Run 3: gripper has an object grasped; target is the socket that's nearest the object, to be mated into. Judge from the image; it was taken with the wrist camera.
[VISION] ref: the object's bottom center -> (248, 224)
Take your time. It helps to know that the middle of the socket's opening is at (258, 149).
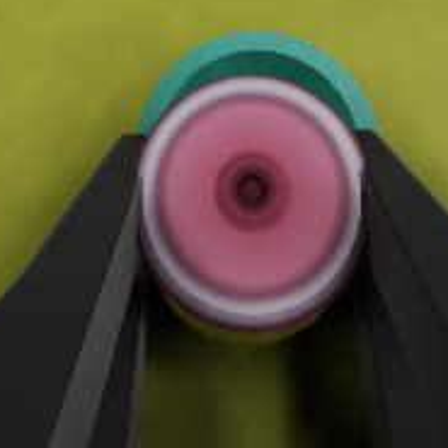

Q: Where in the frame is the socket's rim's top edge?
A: (257, 49)
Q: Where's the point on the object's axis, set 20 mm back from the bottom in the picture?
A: (252, 190)
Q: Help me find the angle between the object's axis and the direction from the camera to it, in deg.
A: 9.3 deg
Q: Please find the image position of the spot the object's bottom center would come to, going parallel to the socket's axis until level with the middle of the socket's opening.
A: (247, 227)
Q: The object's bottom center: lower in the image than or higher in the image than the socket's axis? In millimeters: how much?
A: Lower, 9 mm
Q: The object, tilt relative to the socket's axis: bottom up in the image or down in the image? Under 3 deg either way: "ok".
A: ok
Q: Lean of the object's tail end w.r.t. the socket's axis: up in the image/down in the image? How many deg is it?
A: Up, 1.2 deg
